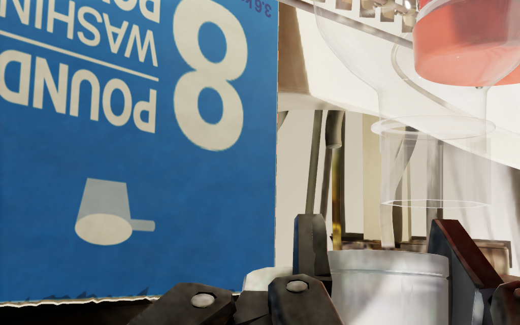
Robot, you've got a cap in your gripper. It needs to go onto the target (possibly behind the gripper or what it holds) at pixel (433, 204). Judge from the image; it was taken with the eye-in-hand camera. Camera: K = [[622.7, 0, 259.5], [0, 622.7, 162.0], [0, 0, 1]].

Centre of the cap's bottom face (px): x=383, y=255
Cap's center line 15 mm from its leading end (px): x=382, y=318
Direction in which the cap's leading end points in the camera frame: [0.05, -0.97, 0.22]
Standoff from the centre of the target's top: 13.2 mm
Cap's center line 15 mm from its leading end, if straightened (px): x=382, y=318
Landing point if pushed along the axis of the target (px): x=383, y=202
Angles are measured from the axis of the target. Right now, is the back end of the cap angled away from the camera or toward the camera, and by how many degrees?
Toward the camera, 4.9 degrees
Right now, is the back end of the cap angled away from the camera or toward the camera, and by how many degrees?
Toward the camera, 4.9 degrees
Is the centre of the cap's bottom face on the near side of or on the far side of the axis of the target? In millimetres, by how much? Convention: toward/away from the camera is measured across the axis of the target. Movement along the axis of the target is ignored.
Hard to tell from this view: somewhere between 13.0 mm to the near side and 1.0 mm to the near side. I'd look again from closer, or from another side.
